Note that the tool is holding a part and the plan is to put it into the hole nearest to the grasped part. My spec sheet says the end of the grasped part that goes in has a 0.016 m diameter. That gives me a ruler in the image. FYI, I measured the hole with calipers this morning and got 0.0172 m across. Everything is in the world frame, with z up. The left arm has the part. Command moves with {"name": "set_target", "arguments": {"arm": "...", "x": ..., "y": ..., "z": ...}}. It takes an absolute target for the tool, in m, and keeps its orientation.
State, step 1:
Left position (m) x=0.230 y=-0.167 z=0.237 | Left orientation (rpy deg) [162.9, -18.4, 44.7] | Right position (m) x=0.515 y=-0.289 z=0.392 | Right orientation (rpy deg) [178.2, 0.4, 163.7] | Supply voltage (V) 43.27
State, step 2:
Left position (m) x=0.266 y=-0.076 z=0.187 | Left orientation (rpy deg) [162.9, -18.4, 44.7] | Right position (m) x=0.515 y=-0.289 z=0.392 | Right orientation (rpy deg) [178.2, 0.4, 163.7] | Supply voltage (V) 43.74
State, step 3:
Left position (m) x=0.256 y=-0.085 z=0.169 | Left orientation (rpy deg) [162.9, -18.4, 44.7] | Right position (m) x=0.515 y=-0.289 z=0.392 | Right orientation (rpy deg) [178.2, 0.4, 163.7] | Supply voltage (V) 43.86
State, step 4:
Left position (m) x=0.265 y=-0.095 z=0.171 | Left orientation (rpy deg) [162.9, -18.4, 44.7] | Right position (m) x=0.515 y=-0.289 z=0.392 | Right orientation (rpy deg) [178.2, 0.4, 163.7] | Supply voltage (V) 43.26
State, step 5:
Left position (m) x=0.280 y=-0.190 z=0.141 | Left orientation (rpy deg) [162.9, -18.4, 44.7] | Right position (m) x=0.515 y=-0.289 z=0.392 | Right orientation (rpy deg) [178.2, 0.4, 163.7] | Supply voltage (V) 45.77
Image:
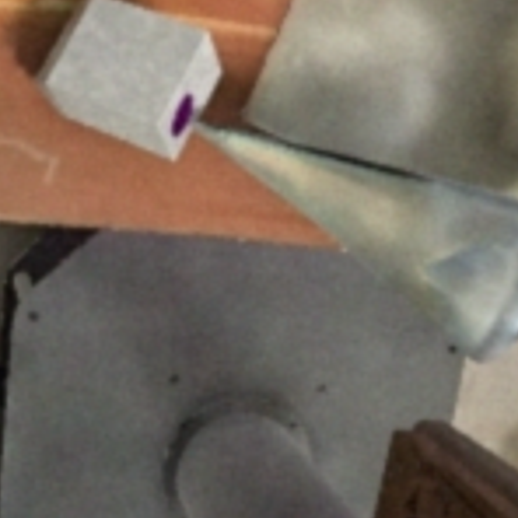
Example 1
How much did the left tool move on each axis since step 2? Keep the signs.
x=0.014 y=-0.114 z=-0.046
